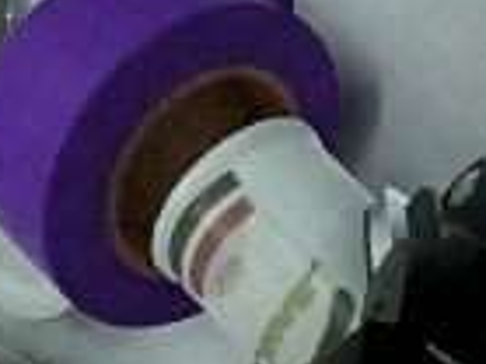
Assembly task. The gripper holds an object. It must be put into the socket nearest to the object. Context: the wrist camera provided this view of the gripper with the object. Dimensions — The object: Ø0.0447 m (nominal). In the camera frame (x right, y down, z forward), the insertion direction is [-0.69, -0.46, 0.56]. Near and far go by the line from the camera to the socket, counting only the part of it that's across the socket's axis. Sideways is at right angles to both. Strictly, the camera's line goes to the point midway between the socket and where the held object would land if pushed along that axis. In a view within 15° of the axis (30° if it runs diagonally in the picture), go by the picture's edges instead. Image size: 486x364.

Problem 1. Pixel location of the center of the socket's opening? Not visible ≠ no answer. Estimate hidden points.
[211, 176]
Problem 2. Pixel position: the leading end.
[235, 197]
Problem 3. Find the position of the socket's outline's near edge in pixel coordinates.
[148, 128]
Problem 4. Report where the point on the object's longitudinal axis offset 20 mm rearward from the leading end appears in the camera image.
[294, 257]
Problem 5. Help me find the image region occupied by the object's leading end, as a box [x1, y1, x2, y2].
[149, 115, 312, 274]
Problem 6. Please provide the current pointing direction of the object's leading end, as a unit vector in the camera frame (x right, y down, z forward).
[-0.67, -0.62, 0.41]
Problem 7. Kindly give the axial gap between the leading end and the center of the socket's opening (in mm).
8
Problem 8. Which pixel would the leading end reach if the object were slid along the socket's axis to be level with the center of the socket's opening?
[212, 179]
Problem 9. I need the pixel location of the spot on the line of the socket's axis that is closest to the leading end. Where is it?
[235, 194]
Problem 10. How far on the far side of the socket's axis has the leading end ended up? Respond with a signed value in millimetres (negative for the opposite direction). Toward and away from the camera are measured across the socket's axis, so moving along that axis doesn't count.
1
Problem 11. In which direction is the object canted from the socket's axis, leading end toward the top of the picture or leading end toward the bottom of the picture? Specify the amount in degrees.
8 degrees up
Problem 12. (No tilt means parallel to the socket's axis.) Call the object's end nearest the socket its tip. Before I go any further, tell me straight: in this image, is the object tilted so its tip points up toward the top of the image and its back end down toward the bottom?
Yes
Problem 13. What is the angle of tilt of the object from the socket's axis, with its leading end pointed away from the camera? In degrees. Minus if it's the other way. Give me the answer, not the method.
-11
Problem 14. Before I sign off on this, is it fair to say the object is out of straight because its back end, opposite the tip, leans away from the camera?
Yes
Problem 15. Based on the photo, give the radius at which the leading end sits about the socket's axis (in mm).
1
